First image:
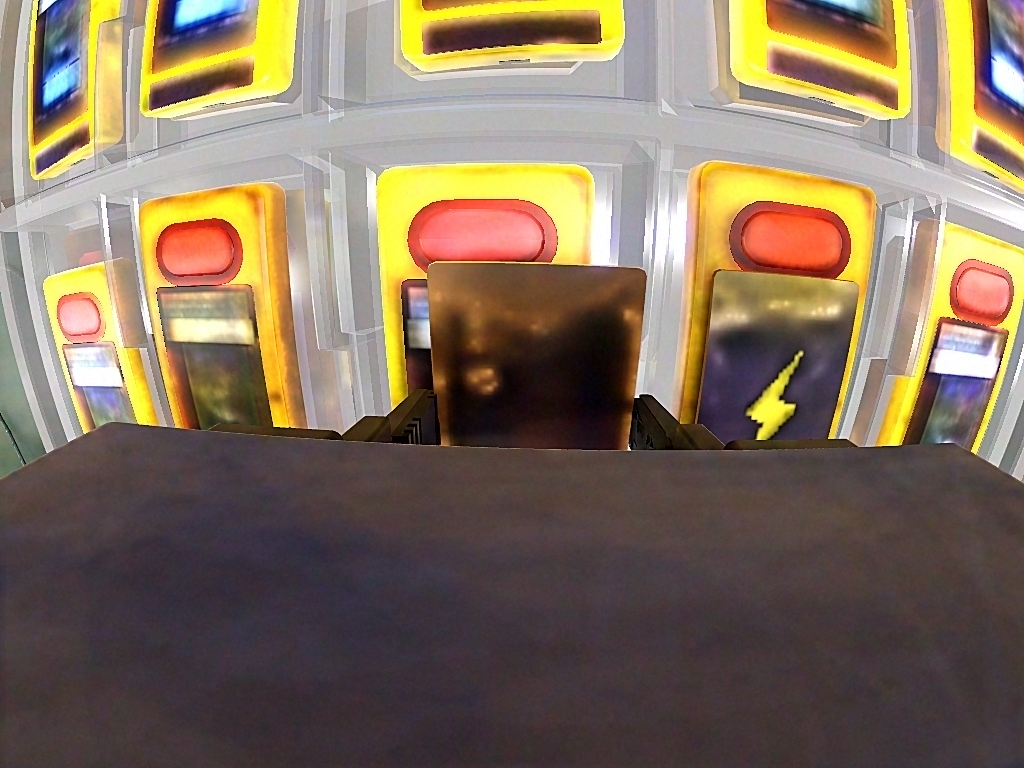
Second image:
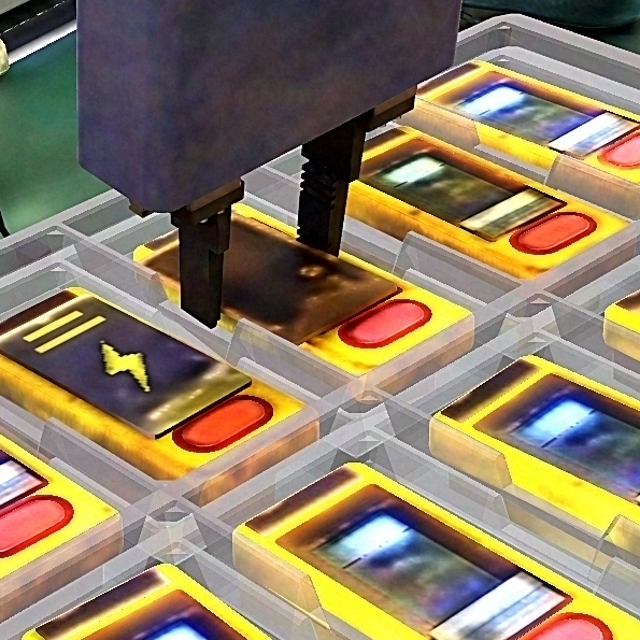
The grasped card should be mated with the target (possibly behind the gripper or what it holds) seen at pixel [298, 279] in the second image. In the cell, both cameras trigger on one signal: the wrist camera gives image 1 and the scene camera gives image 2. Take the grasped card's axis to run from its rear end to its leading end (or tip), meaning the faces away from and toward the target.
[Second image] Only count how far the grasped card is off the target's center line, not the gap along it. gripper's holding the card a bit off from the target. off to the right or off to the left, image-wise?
to the left

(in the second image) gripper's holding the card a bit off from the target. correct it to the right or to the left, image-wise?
to the right

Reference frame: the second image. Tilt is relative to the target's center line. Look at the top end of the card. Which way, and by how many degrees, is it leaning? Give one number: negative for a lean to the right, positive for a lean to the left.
+2°

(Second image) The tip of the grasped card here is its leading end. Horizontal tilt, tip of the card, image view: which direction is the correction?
Left

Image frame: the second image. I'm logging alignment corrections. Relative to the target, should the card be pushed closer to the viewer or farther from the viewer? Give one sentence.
It should be pushed farther from the viewer.

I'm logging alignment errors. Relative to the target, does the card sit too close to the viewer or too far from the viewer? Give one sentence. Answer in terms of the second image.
It sits too close to the viewer.

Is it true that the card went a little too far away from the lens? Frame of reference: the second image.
No
